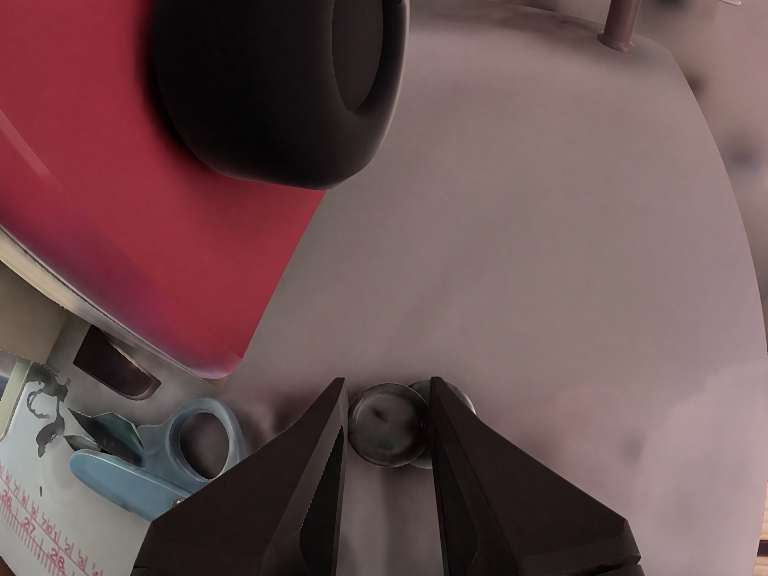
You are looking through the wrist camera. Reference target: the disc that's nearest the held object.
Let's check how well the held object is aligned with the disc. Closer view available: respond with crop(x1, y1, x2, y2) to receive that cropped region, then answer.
crop(260, 296, 540, 576)
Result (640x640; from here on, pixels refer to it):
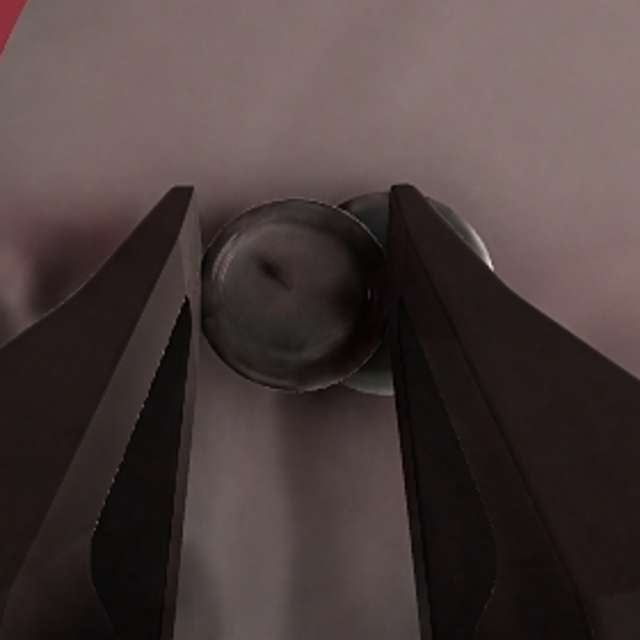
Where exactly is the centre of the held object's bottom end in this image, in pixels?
[294, 295]
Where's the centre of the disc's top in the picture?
[391, 289]
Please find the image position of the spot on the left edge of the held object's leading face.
[196, 295]
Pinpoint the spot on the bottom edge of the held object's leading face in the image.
[294, 391]
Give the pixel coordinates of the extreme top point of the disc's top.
[387, 189]
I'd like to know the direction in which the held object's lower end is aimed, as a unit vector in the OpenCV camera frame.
[0.02, 0.48, 0.87]
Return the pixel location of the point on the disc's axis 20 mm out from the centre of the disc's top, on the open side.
[395, 263]
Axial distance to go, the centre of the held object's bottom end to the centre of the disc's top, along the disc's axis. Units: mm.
Can't tell exactly when looking along the axis: probably 0 to 12 mm. A look from the side would help.
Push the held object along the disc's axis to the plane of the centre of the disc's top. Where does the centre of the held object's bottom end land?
[296, 299]
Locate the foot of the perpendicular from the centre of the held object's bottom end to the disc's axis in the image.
[391, 285]
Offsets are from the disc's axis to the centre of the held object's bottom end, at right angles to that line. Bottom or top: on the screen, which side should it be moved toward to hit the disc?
top
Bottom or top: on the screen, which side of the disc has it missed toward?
bottom
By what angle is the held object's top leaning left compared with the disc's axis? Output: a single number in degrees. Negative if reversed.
-4
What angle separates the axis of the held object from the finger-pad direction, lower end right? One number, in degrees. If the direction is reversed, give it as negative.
0
